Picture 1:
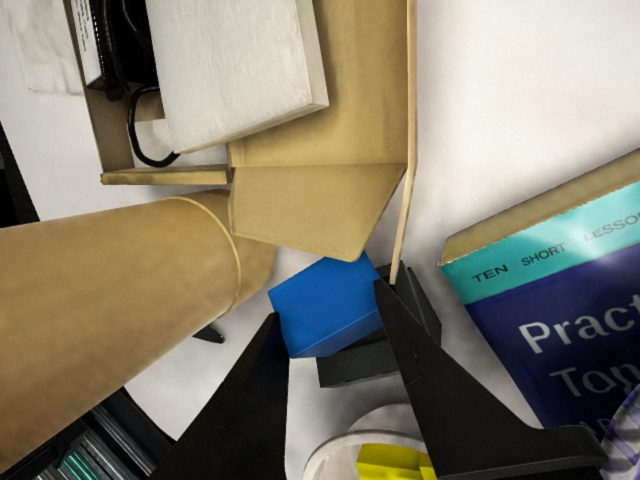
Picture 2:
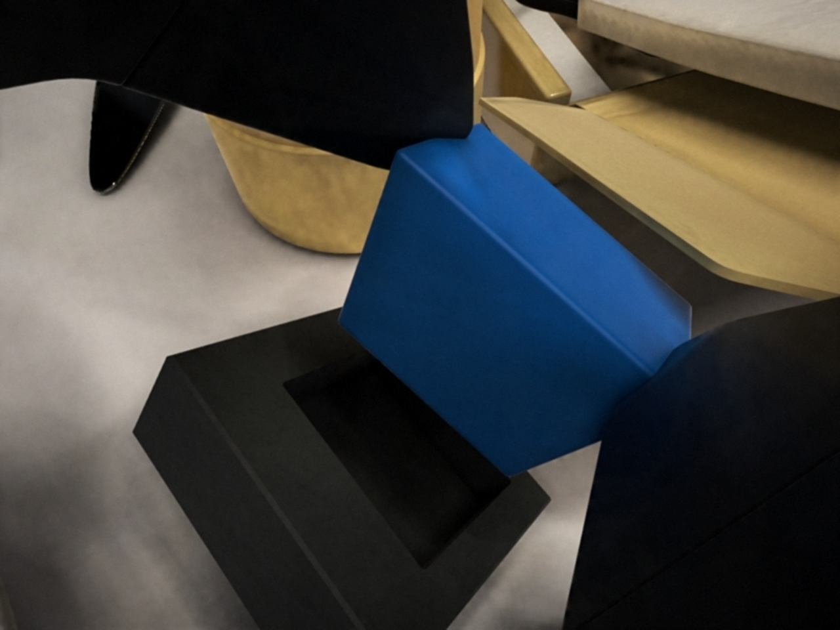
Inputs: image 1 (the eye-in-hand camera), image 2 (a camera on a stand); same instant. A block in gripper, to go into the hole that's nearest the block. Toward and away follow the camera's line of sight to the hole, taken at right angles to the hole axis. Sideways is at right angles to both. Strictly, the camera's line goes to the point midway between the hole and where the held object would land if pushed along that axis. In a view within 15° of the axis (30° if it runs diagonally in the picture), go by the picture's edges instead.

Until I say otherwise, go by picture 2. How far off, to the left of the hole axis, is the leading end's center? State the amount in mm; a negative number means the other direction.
3.1

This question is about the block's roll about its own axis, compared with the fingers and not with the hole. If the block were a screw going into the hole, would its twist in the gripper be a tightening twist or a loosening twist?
It would be a loosening twist of 13 degrees.

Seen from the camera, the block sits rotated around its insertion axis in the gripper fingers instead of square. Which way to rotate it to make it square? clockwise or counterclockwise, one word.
clockwise

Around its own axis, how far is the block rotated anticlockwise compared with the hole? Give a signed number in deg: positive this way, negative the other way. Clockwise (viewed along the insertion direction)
14

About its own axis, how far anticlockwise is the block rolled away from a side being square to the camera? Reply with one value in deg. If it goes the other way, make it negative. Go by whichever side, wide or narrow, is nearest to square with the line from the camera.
3

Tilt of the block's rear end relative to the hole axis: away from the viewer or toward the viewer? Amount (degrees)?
Toward, 2°
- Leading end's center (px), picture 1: (345, 308)
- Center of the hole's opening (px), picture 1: (363, 313)
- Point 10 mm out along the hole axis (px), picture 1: (358, 309)
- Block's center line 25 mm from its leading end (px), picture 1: (327, 297)
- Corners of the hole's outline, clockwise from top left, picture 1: (325, 295), (390, 275), (408, 334), (335, 352)
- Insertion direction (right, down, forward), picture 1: [0.41, 0.40, 0.82]
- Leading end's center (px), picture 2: (458, 353)
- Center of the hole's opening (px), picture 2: (404, 436)
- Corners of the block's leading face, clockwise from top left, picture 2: (333, 322), (420, 257), (555, 377), (509, 482)
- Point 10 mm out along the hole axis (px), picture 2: (431, 407)
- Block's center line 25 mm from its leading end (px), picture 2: (550, 256)
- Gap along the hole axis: 24.3 mm
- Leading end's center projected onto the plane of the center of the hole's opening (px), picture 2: (390, 428)
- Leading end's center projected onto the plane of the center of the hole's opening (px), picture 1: (359, 317)
